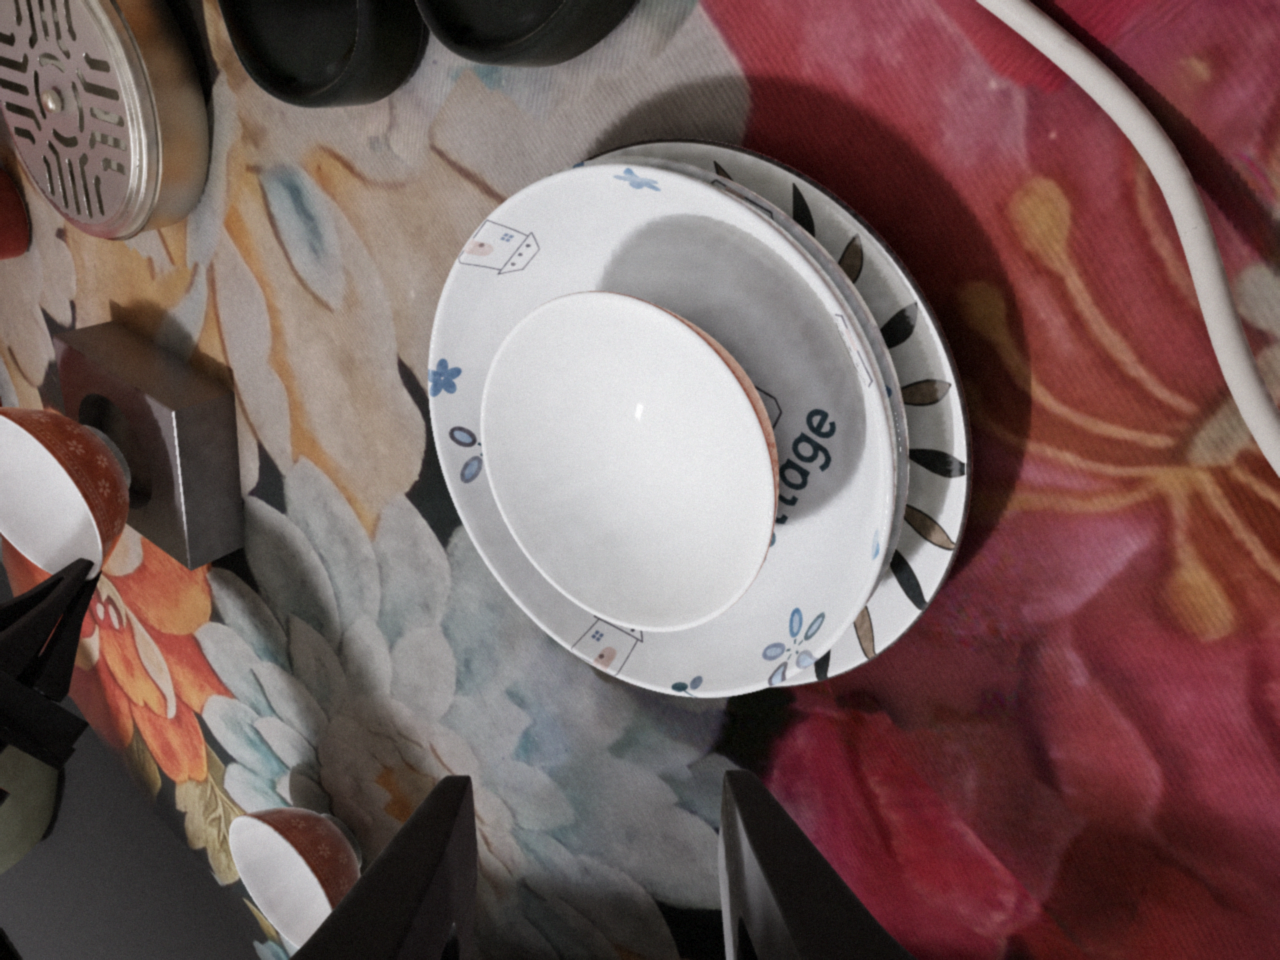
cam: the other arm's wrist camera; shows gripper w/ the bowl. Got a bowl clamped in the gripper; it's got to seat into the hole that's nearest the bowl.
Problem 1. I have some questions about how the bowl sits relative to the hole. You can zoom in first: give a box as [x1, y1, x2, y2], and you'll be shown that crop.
[0, 350, 210, 560]
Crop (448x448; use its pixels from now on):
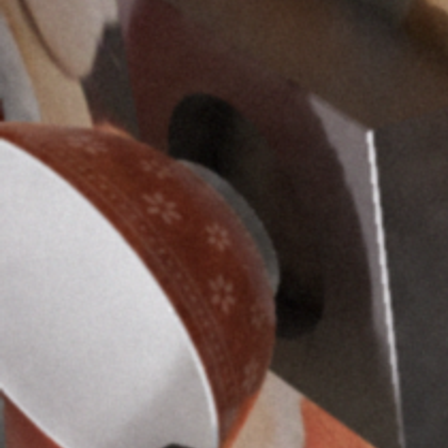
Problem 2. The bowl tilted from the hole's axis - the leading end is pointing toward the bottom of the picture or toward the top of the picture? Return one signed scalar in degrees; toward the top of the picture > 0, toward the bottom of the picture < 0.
9
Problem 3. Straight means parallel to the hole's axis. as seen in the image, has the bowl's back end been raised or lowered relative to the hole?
it's been lowered.
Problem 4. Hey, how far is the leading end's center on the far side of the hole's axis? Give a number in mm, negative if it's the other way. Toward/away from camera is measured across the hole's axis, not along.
4.0
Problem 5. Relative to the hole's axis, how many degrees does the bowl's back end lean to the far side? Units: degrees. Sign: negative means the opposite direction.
-5
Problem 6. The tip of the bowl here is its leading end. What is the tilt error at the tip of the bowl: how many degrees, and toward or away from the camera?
5° away from the camera
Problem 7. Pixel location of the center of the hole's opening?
(244, 219)
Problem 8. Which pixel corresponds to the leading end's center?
(218, 233)
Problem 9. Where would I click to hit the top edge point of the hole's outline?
(187, 94)
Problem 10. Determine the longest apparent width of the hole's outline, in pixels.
269 px
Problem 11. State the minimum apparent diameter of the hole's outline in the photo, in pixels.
114 px
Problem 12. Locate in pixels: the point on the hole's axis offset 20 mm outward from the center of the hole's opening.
(173, 243)
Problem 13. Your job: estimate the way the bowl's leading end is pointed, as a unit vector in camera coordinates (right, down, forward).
[0.44, -0.48, 0.76]
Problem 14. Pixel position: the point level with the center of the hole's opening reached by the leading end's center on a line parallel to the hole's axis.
(240, 225)
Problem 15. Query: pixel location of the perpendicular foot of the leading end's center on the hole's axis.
(222, 226)
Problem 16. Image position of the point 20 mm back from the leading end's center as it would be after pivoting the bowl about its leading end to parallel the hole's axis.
(146, 257)
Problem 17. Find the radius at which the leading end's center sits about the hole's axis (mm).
4.2 mm
